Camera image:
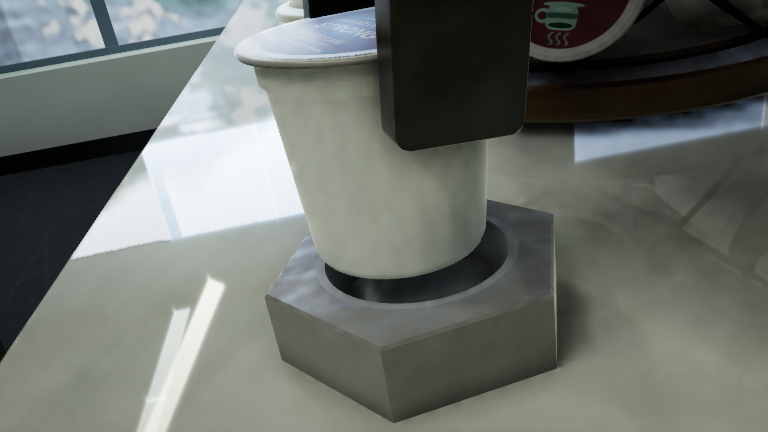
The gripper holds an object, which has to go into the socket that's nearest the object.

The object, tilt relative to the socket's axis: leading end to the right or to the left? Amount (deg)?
Left, 1°
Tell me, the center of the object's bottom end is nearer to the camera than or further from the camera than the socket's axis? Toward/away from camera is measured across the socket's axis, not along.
Further
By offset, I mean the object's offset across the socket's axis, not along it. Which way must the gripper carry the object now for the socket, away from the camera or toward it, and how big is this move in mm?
Toward the camera, 2 mm.
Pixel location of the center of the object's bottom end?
(400, 236)
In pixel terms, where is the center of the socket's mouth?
(415, 251)
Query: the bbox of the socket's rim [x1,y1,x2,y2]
[324, 211, 509, 303]
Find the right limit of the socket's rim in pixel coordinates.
(507, 237)
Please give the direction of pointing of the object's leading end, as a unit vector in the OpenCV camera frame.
[0.13, 0.89, 0.44]
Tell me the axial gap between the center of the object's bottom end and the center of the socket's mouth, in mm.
3 mm
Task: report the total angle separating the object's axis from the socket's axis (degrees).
1°
